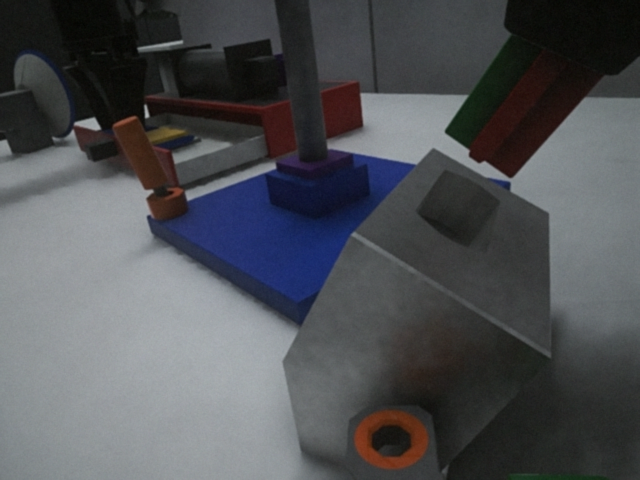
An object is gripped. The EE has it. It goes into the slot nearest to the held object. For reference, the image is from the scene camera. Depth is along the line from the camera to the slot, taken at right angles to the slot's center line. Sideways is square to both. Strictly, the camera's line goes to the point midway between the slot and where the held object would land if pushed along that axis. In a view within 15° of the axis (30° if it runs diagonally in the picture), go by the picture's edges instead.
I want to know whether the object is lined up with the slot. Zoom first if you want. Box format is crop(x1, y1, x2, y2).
crop(280, 0, 640, 360)
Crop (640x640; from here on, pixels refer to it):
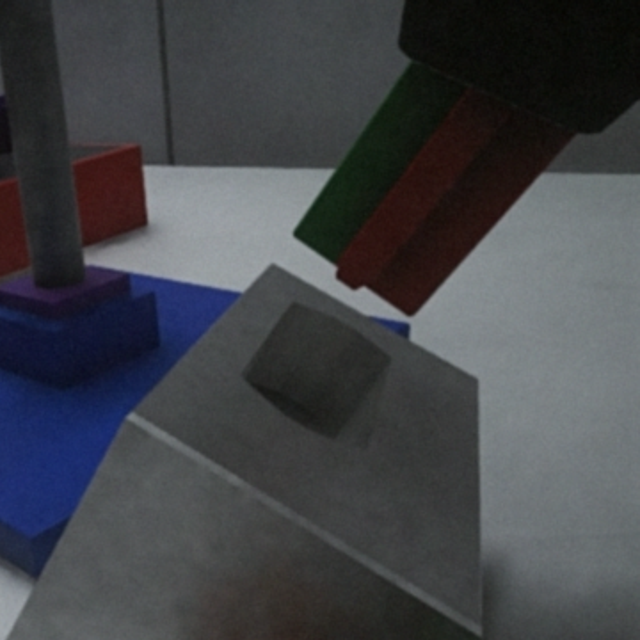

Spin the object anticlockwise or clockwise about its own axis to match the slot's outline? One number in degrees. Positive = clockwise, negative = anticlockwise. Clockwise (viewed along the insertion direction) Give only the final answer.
-2

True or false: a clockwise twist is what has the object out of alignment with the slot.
True

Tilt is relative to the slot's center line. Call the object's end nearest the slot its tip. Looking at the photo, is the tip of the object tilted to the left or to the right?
To the left.

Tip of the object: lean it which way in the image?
Right

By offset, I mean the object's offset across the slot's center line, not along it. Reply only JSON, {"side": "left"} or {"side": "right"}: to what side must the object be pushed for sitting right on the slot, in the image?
{"side": "right"}

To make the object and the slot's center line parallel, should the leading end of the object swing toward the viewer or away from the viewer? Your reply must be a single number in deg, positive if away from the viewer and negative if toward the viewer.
-13

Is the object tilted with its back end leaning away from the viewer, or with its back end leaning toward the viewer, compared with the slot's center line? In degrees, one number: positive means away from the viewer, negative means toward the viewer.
-13

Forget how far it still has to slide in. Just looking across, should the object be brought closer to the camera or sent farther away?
closer
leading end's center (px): [388, 223]
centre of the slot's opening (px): [324, 365]
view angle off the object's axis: 67°
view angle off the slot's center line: 71°
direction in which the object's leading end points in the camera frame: [-0.36, 0.62, 0.70]
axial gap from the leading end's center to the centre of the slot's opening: 23.1 mm
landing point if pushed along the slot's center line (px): [306, 350]
